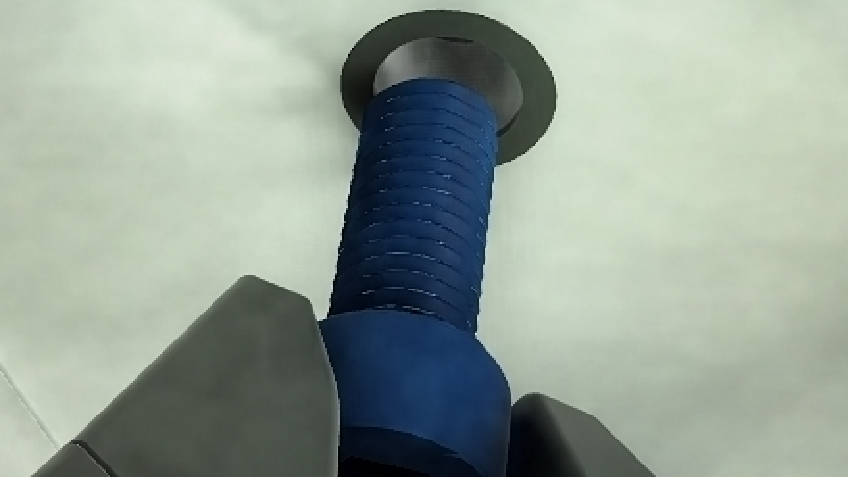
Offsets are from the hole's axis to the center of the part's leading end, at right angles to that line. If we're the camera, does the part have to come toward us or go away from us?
toward us

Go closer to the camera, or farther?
Closer.

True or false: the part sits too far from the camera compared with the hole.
True

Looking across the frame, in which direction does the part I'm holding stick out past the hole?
To the left.
